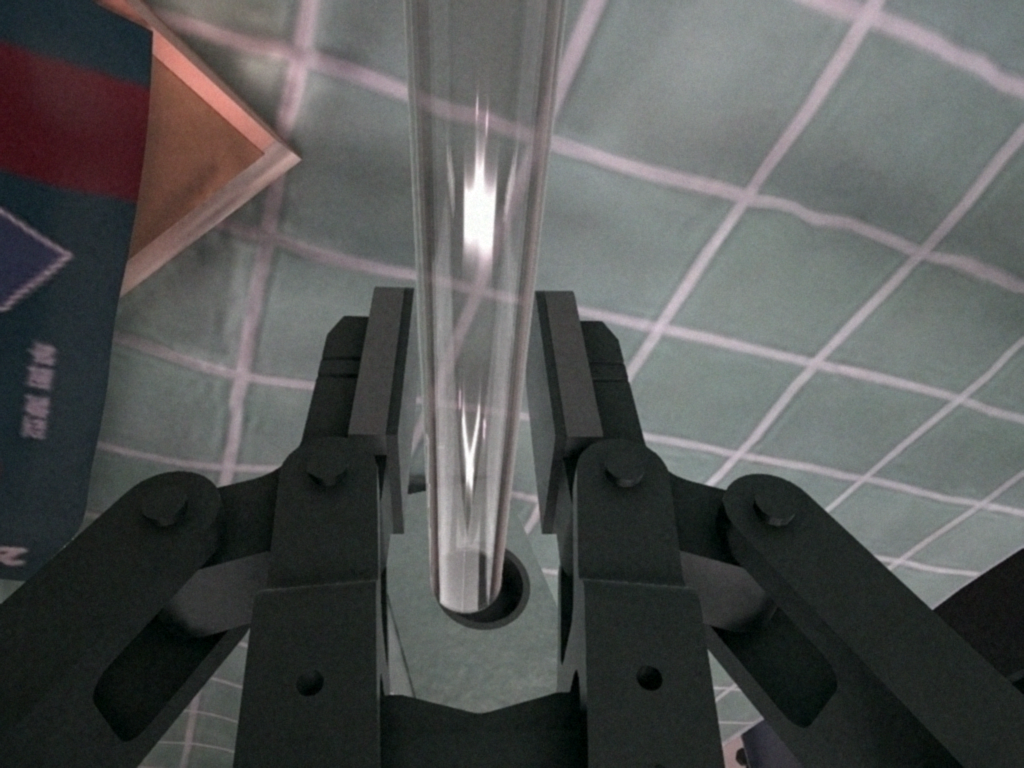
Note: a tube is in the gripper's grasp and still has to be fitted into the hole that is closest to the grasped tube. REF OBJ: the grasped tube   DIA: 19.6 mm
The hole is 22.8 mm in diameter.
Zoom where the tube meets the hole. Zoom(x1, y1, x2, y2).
zoom(350, 410, 620, 680)
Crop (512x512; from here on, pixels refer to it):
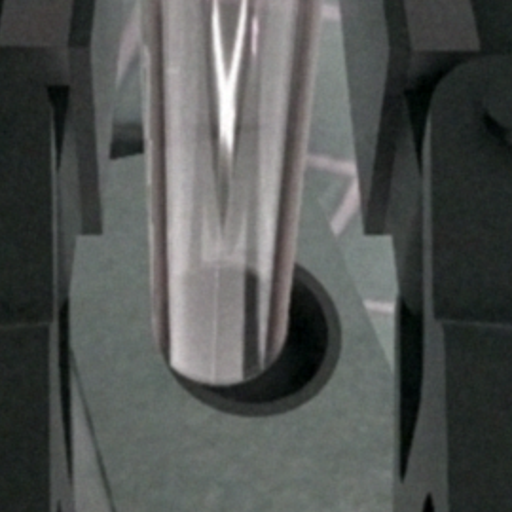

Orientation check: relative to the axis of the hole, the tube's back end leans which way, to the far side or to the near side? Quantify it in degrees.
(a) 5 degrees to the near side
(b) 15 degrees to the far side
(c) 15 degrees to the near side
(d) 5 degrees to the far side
a

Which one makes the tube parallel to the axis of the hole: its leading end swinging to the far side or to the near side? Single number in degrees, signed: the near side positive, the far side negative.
5

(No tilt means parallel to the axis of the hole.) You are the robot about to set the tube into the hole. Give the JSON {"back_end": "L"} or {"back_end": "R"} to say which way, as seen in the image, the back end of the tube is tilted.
{"back_end": "L"}

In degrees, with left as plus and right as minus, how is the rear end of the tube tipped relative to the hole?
+5°

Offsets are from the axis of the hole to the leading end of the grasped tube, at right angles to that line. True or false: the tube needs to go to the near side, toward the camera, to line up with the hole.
False

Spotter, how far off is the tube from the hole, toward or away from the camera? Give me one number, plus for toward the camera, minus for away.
+1.6 mm
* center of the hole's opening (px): (250, 329)
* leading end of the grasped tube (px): (219, 322)
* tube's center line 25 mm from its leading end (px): (222, 236)
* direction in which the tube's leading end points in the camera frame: [-0.06, 0.64, 0.76]
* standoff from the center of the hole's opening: 0.27 cm
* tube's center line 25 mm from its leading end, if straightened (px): (241, 225)
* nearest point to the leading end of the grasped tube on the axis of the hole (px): (252, 319)
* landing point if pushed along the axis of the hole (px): (217, 331)
